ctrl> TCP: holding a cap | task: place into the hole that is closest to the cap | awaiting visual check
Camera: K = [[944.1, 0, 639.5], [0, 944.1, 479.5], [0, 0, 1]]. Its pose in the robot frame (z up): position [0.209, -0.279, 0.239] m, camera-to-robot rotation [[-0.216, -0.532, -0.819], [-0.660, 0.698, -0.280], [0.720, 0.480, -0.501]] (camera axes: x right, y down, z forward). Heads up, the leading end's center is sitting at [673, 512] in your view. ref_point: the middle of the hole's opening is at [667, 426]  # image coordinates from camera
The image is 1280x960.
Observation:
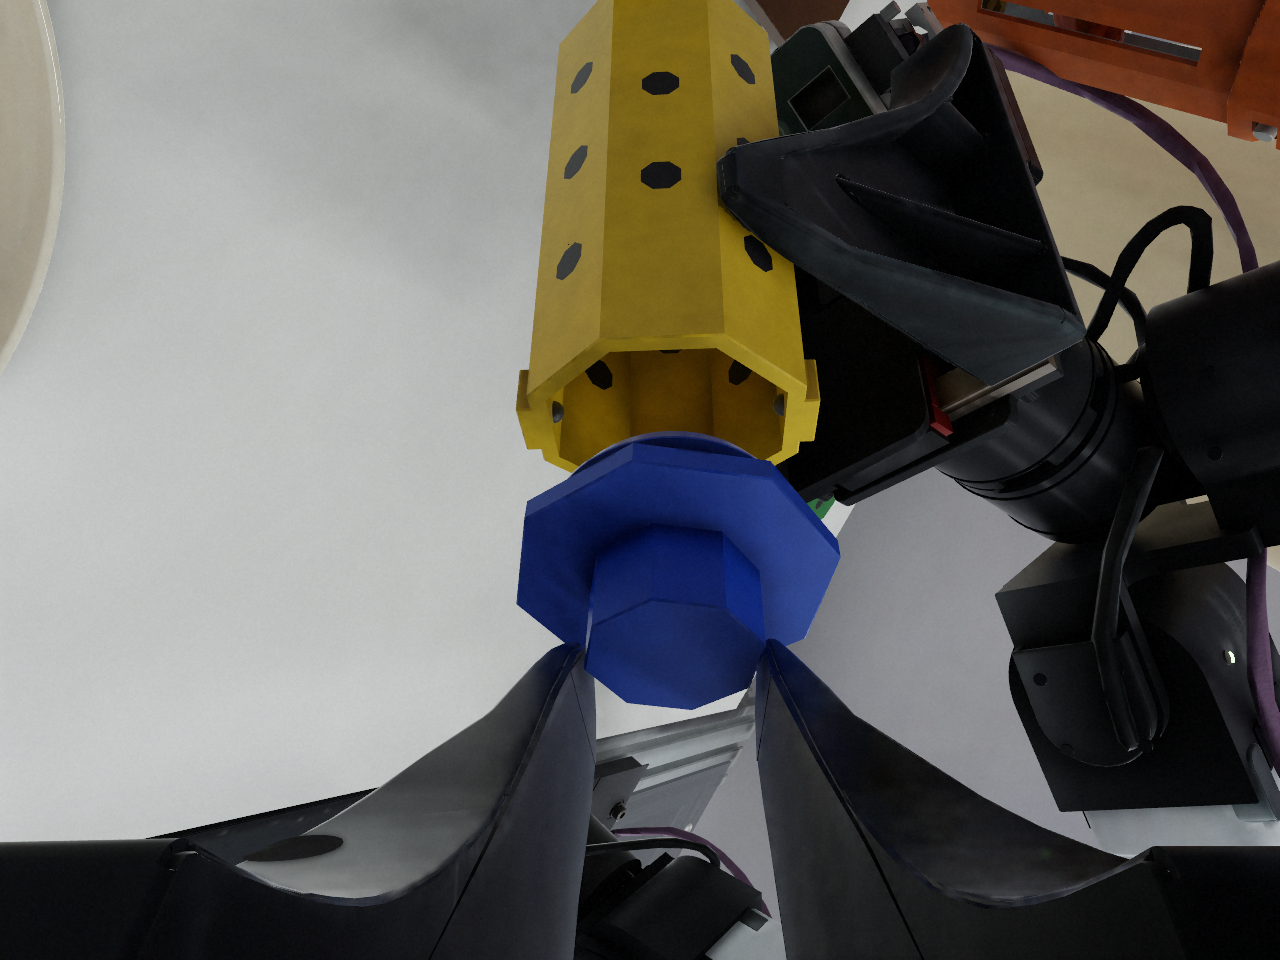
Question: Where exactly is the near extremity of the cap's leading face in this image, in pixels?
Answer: [672, 426]

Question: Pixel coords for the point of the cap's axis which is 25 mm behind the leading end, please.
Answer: [673, 636]

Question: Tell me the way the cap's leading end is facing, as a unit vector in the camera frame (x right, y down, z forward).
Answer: [0.03, -0.67, 0.74]

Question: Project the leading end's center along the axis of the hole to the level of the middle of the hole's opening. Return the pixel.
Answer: [672, 424]

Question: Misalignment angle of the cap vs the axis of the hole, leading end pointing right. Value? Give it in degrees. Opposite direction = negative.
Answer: 0.6

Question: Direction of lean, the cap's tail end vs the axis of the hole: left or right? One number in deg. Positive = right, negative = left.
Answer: -0.6

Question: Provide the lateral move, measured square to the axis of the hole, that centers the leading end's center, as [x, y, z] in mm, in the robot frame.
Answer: [-0.5, 0.6, -0.7]

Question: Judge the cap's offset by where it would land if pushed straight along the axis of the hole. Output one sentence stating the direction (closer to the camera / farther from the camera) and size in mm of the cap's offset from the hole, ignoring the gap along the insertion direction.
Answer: The cap is 0.7 mm closer to the camera.

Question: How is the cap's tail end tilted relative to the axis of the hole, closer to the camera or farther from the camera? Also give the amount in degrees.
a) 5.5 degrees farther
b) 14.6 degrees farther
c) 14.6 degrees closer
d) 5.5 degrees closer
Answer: c

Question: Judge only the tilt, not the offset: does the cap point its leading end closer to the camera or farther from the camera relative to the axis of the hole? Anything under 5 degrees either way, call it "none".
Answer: farther

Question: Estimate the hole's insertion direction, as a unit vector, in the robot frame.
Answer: [0.00, -0.74, -0.67]

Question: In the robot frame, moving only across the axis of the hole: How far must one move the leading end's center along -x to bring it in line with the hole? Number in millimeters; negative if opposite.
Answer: 0.5

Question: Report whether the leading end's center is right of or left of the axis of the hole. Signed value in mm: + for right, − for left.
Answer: 0.8

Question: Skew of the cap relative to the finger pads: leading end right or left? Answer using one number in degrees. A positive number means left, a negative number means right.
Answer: -0.7

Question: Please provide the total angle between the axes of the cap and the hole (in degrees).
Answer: 14.7 degrees
